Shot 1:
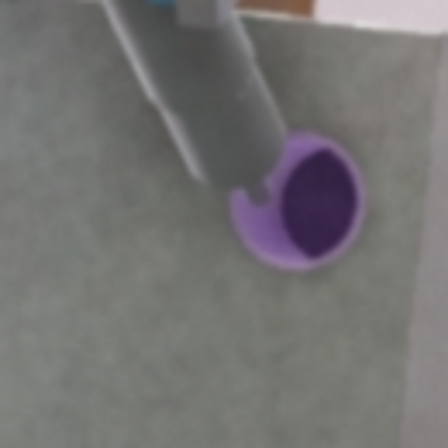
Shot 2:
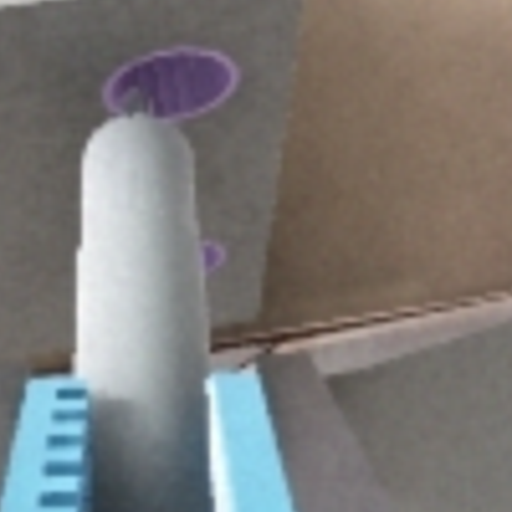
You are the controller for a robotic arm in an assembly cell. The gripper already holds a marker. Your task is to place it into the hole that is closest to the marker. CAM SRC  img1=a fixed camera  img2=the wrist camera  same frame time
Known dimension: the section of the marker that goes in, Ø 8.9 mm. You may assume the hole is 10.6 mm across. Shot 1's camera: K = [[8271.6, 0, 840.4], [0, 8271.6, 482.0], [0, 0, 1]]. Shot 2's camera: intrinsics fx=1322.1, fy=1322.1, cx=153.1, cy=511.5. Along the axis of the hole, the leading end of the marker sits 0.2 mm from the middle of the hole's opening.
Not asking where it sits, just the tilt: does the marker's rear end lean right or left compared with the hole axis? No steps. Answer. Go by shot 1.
left

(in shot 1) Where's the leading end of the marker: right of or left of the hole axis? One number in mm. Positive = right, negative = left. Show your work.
Leading end at [262, 200], hole at [297, 200]
Gap along the axis ≈ 0.2 mm
Pushed straight in, it lands at [263, 200]
Its miss has a component of 34.4 px left
Scale that way ≈ 11.3 px/mm
Offset = 34.4 / 11.3 = 3.0 mm
Answer: -3.0

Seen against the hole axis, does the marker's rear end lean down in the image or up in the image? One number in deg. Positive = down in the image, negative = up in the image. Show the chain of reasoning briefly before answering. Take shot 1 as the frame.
Leading end at [262, 200]
30 mm back along its center line: [176, 19]
If it were straight, that would be at [182, 190]
The difference has a component of 172.3 px up in the image
At about 12.02 px/mm, that's 172.3 / 12.02 = 14.3 mm
Its rear end leans asin(14.3 / 30) = 28° that way, so its leading end points down in the image
Answer: -28
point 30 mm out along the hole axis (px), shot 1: [218, 190]
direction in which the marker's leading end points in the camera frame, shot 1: [0.18, 0.47, 0.86]
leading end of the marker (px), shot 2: [136, 96]
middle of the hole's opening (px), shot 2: [170, 87]
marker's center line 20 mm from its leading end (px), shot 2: [140, 242]
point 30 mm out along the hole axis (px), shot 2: [226, 415]
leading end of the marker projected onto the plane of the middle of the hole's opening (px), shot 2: [136, 94]
